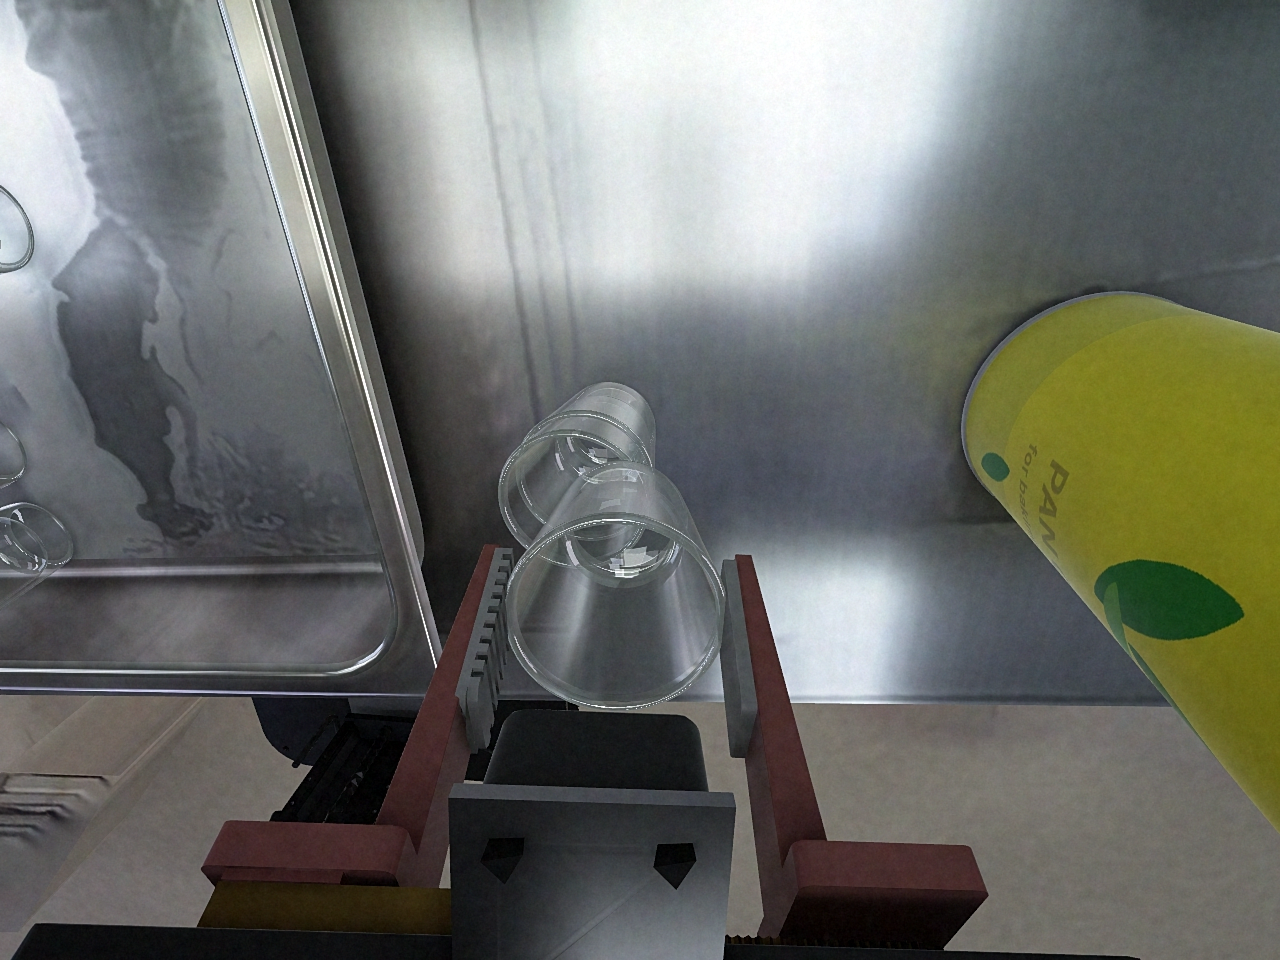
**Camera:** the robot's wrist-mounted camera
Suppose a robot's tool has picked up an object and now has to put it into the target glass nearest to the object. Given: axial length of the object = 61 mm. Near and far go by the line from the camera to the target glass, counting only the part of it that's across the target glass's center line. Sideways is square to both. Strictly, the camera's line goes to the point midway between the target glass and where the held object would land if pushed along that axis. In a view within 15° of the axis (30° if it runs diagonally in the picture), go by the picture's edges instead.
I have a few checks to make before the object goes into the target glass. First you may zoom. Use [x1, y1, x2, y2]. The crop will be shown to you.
[480, 310, 890, 720]
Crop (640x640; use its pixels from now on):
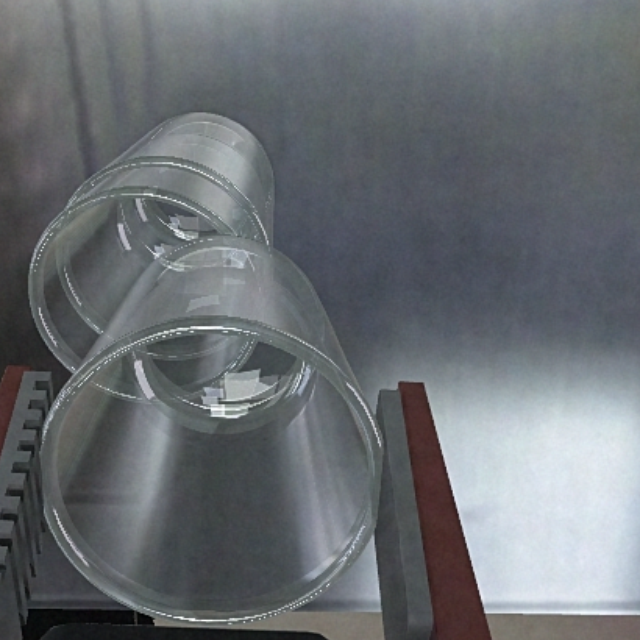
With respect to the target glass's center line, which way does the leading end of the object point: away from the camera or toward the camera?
Away
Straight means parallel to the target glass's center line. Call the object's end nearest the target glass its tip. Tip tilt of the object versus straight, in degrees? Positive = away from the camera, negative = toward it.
+7°
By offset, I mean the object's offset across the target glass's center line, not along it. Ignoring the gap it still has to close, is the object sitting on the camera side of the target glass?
Yes
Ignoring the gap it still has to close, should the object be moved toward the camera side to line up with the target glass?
No
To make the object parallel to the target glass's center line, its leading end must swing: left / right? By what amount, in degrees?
4° right
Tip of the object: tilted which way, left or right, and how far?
4° to the left
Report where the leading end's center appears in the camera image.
(223, 325)
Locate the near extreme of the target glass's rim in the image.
(179, 207)
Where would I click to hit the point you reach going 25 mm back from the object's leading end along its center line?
(219, 380)
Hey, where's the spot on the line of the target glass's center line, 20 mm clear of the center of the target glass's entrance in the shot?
(121, 347)
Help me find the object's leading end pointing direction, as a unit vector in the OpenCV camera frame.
[0.01, -0.34, 0.94]
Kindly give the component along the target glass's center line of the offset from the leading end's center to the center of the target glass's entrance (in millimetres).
11.2
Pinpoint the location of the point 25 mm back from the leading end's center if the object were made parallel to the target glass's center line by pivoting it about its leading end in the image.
(203, 390)
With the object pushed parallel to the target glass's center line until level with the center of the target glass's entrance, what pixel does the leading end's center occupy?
(231, 301)
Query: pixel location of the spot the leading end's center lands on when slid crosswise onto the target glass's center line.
(131, 327)
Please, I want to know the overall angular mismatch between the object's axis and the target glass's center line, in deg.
8
